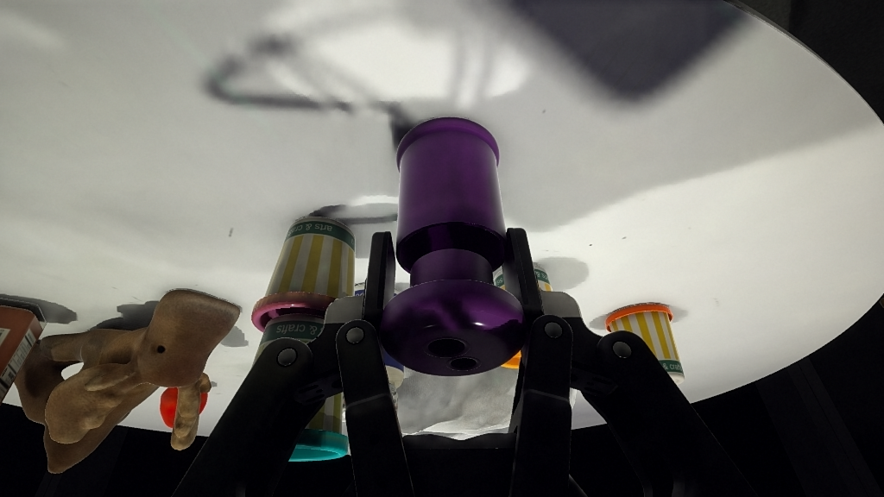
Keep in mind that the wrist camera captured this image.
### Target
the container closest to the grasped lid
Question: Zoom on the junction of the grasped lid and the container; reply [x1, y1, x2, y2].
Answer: [310, 160, 580, 430]
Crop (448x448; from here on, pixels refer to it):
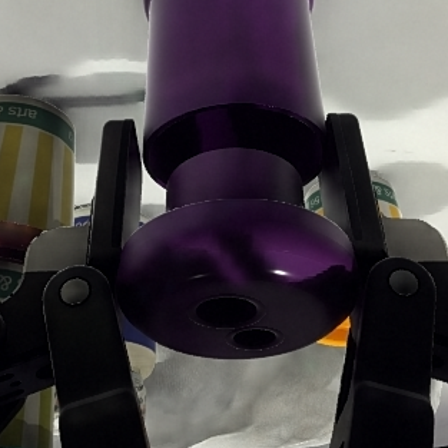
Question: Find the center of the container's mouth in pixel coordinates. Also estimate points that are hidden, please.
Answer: [235, 160]
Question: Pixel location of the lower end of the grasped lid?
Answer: [234, 191]
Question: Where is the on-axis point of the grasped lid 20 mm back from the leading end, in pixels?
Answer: [237, 275]
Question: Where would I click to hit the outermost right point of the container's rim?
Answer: [322, 156]
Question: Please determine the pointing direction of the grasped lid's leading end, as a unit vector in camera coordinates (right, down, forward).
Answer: [-0.01, -0.77, 0.64]
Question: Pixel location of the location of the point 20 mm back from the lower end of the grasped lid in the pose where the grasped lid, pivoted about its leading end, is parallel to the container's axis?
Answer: [238, 279]
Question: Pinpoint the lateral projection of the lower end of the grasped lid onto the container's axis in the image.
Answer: [237, 202]
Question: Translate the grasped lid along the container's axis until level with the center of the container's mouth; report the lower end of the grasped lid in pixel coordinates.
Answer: [232, 148]
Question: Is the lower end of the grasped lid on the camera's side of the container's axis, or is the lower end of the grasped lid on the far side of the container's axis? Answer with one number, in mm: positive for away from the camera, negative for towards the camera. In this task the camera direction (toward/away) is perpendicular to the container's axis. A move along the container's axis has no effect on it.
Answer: -4.9
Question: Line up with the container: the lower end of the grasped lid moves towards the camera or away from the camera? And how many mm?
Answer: 4.9 mm away
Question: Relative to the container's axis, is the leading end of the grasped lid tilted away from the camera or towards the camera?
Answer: away
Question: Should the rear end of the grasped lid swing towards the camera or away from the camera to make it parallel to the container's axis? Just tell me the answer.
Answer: away
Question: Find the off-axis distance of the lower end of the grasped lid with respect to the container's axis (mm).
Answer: 5.0
